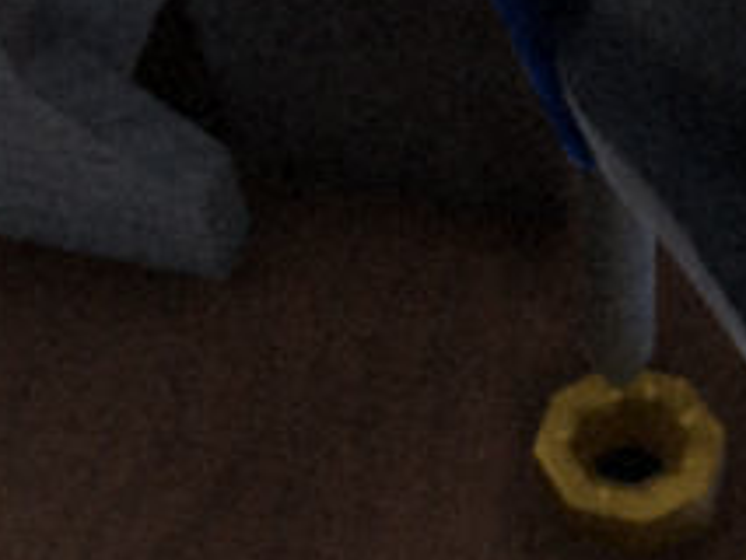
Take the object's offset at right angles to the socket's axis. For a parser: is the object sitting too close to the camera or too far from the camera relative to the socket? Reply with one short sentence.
It is too far from the camera.
